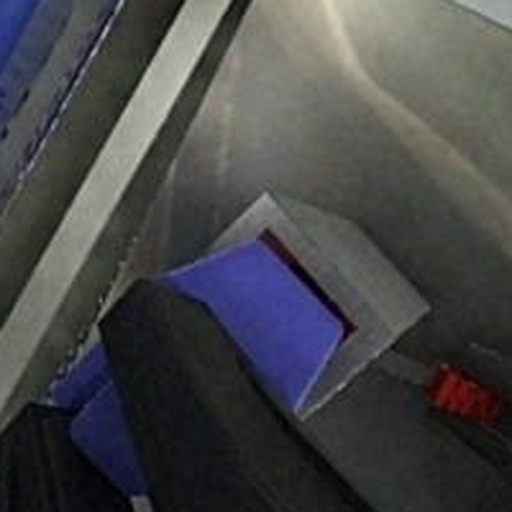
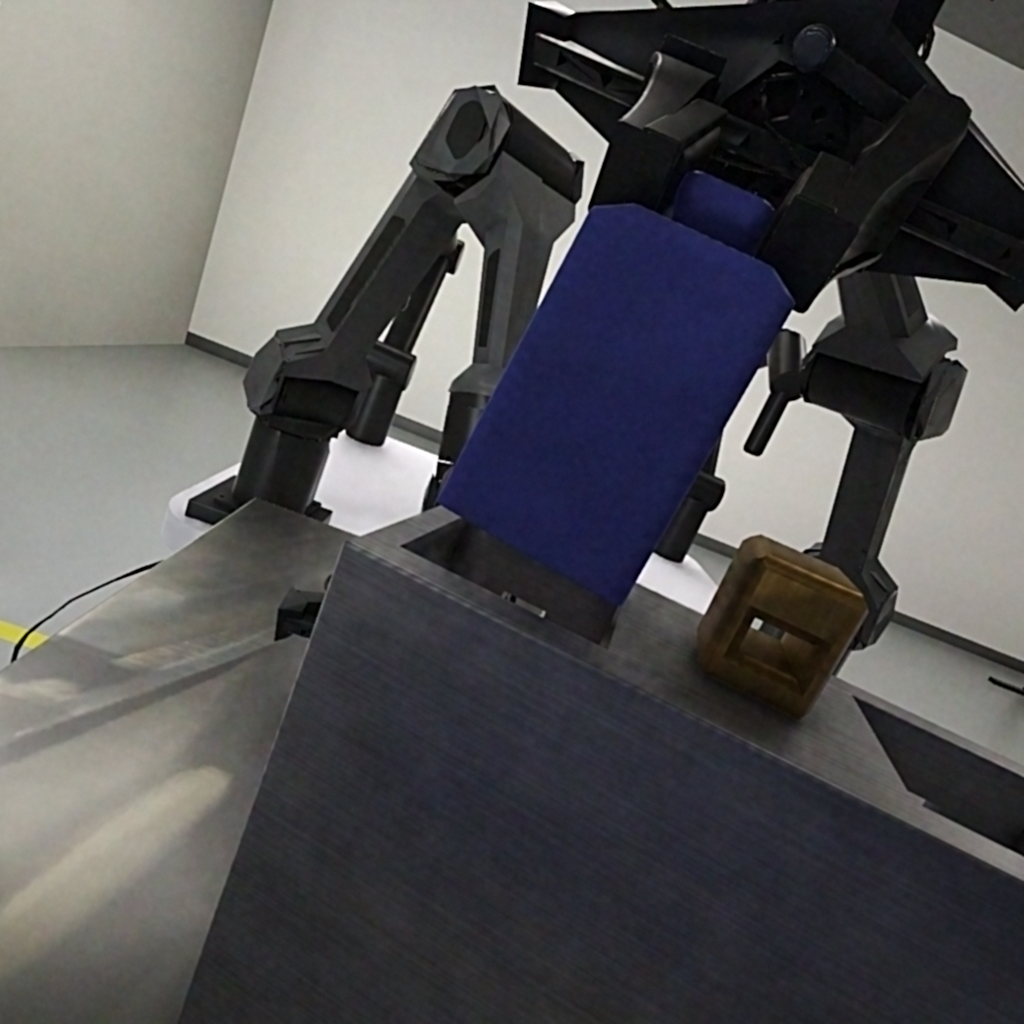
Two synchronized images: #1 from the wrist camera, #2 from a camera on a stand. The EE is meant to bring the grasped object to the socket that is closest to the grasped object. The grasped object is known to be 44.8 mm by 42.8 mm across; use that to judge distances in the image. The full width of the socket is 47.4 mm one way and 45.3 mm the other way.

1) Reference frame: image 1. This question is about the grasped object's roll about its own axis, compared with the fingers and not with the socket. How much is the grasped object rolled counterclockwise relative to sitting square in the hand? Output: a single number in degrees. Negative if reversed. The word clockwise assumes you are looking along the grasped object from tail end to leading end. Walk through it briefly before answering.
Across its leading end, its midline runs from (210, 281) to (300, 374)
Square in the fingers, that would run from (209, 281) to (301, 374)
So it's rolled about 1° clockwise
So: -1
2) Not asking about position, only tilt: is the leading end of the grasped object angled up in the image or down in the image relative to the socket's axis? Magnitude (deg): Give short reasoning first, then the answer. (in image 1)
Leading end at (255, 327)
50 mm back along its center line: (197, 377)
If it were straight, that would be at (188, 345)
The difference has a component of 33.7 px down in the image
At about 3.96 px/mm, that's 33.7 / 3.96 = 8.5 mm
Its tail end leans asin(8.5 / 50) = 10° that way, so its leading end points up in the image
So: Up, 10 degrees
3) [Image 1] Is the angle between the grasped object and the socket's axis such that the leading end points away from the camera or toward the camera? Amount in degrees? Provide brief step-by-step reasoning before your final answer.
Leading end at (255, 327)
50 mm back along its center line: (197, 377)
If it were straight, that would be at (188, 345)
The difference has a component of 0.3 px toward the camera
At about 3.61 px/mm, that's 0.3 / 3.61 = 0.1 mm
Its tail end leans asin(0.1 / 50) = 0° that way
So: 0 degrees
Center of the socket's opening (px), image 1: (262, 324)
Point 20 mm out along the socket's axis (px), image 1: (240, 330)
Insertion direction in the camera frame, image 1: [0.25, -0.05, 0.97]
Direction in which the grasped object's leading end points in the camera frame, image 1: [0.20, -0.21, 0.96]
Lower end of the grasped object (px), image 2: (539, 546)
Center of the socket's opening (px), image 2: (527, 569)
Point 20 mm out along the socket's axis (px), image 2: (559, 493)
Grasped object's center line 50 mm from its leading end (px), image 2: (644, 355)
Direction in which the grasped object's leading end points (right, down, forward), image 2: [-0.47, 0.87, 0.11]
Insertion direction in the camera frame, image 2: [-0.37, 0.90, 0.24]
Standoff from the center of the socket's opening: 6.4 mm
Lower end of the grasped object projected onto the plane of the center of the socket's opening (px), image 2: (528, 570)
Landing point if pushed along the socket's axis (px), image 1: (262, 326)
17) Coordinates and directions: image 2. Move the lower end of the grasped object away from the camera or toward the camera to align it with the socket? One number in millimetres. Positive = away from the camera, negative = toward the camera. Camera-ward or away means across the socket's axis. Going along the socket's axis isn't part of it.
-0.3
